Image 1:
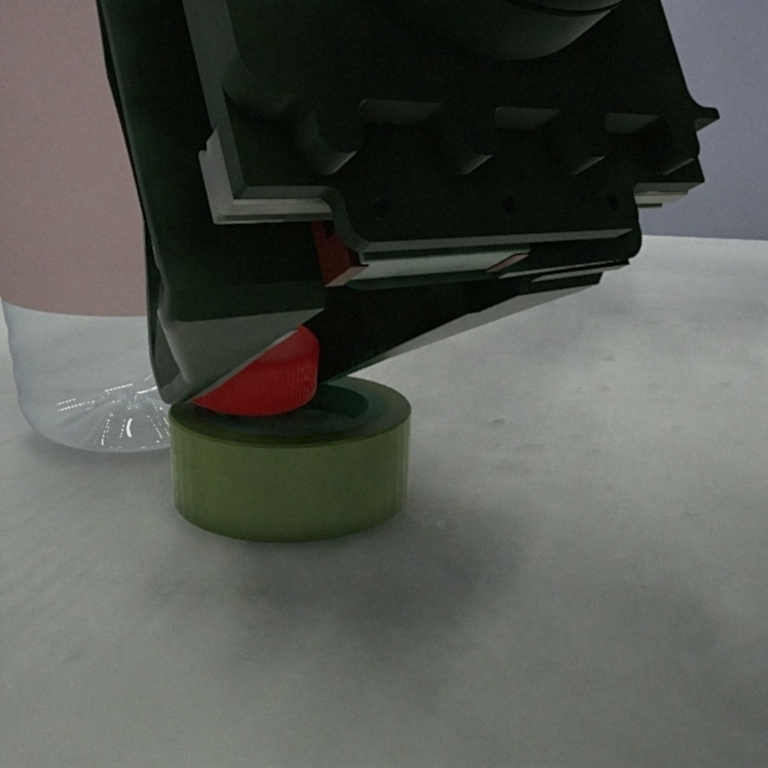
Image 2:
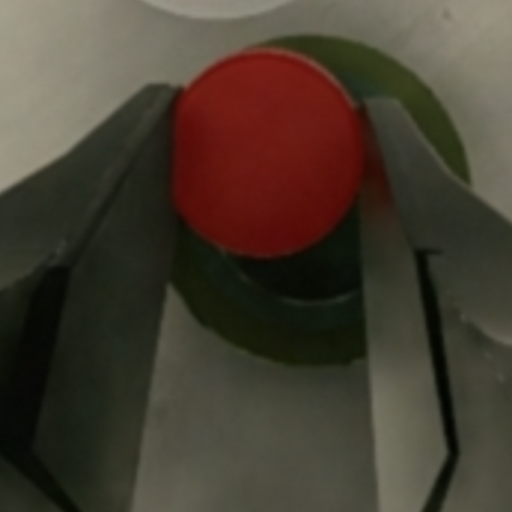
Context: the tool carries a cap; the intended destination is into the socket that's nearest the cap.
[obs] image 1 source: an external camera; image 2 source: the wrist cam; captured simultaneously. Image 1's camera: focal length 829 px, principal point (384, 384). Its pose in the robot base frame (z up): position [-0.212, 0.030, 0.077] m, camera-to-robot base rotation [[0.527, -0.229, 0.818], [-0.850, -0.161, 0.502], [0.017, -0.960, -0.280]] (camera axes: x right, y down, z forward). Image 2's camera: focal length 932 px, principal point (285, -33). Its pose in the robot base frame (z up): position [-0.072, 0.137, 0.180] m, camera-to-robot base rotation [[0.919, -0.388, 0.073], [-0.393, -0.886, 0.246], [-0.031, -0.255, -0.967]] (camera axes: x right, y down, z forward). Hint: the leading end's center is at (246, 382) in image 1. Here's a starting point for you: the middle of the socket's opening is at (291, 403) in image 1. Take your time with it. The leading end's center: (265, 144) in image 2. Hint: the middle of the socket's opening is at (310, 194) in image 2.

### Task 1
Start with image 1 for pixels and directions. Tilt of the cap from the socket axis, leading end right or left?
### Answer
Left

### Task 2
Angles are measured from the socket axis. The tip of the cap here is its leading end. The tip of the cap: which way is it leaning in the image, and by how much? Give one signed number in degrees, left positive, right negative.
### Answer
5.4°

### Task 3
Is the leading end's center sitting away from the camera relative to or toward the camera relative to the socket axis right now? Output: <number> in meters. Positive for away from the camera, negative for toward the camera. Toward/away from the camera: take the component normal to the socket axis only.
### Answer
0.004

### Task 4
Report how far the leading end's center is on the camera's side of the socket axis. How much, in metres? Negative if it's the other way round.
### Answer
-0.004

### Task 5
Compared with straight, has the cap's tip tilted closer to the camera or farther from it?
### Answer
Farther from the camera.

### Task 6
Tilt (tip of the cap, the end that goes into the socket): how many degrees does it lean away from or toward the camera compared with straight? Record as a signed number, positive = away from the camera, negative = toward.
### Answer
10.3°
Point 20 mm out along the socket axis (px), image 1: (290, 316)
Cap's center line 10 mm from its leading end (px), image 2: (262, 153)
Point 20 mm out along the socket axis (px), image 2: (309, 191)
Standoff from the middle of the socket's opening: 0.004 m
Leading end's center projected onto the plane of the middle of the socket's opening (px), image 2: (266, 146)
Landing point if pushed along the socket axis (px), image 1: (246, 399)

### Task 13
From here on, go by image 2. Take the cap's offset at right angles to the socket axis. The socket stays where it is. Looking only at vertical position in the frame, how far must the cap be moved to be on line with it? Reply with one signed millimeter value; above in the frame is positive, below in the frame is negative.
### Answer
-8 mm
